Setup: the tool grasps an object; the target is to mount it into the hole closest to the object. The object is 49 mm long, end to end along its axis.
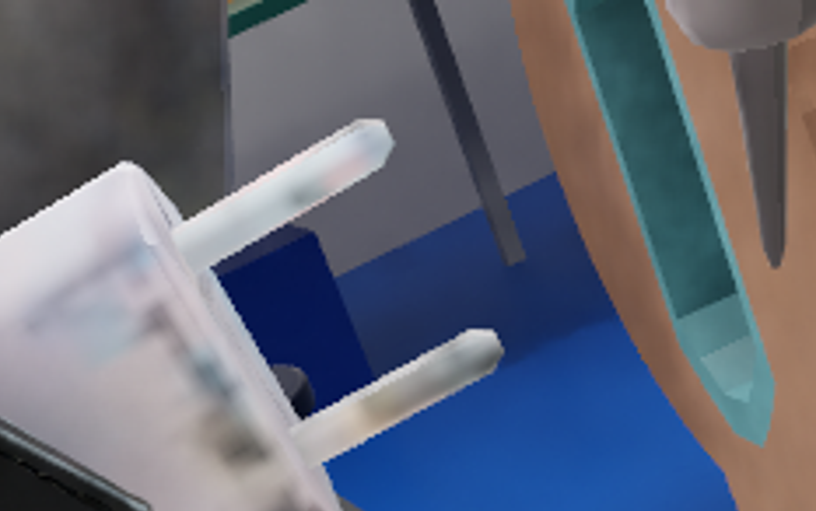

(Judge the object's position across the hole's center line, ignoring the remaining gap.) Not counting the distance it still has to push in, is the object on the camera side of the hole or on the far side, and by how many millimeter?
On the far side, 9 mm.
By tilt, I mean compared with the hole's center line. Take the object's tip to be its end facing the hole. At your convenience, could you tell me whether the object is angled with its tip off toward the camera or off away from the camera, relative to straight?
Toward
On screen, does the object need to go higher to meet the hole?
No
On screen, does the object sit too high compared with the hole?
Yes
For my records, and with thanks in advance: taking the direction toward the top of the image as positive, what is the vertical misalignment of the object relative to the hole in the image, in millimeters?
+3 mm
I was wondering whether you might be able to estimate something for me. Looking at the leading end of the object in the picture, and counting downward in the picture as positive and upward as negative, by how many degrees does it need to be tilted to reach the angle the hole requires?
+4.4°
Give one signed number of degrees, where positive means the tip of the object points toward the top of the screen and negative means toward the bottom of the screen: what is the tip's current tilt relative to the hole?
4.4
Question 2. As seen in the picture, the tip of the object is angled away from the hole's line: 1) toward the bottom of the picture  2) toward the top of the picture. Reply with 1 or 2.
2
